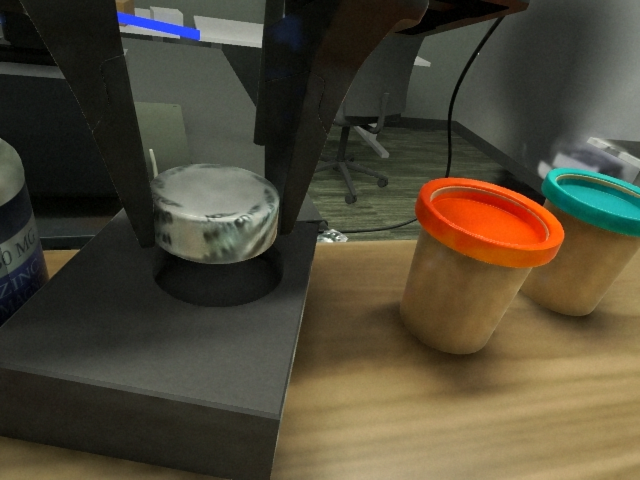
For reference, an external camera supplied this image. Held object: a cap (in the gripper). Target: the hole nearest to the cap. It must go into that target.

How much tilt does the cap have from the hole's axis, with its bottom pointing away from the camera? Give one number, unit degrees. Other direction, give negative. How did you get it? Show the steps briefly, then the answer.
Bottom at [215, 233]
10 mm back along its center line: [216, 205]
If it were straight, that would be at [216, 206]
The difference has a component of 0.6 px farther from the camera
At about 1.61 px/mm, that's 0.6 / 1.61 = 0.4 mm
Its back end leans asin(0.4 / 10) = 2° that way, so its bottom points closer to the camera
Final answer: -2
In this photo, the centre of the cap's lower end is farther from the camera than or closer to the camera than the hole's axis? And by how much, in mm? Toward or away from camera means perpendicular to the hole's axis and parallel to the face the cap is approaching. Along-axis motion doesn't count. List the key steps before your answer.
Bottom at [215, 233], hole at [220, 262]
Gap along the axis ≈ 10.3 mm
Pushed straight in, it lands at [214, 258]
Its miss has a component of 3.9 px farther from the camera
Scale that way ≈ 1.8 px/mm
Offset = 3.9 / 1.8 = 2.2 mm
Final answer: farther, 2.2 mm
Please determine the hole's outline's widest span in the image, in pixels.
134 px
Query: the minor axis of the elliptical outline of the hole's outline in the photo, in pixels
80 px
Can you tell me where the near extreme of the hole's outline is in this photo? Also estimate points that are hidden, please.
[219, 307]
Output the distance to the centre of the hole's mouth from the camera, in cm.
14.7 cm
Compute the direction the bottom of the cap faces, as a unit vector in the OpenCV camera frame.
[-0.16, 0.84, 0.51]
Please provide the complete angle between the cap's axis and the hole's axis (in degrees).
2°
